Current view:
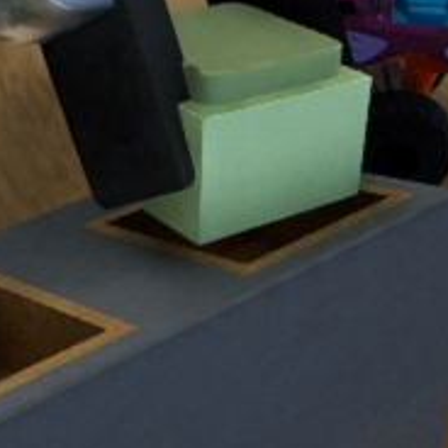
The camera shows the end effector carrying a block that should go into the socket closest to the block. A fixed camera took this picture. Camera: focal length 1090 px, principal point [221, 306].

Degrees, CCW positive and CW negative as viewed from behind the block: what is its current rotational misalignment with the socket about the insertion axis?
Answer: -6°
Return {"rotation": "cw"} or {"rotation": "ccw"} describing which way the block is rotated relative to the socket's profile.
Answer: {"rotation": "cw"}
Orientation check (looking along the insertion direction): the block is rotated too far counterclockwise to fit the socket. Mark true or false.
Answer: False
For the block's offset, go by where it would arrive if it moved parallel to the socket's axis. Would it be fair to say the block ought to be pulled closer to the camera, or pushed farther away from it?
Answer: pulled
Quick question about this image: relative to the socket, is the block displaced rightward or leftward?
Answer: It's displaced leftward.
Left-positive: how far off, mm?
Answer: 4.0 mm
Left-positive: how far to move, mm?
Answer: -4.0 mm
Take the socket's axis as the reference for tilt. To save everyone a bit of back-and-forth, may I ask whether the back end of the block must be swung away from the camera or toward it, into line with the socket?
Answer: Away
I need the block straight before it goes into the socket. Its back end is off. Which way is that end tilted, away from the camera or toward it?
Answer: Toward the camera.
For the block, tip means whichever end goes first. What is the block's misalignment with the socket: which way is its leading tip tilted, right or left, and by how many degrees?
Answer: Left, 8 degrees
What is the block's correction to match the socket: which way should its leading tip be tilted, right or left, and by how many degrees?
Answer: Right, 8 degrees
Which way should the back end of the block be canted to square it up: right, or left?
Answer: It should be canted left.
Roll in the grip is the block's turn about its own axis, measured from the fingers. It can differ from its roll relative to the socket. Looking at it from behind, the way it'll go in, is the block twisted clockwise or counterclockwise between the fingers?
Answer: clockwise
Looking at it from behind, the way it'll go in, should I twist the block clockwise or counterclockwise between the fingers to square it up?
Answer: counterclockwise
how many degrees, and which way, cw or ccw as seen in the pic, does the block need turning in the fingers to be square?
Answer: 9° ccw
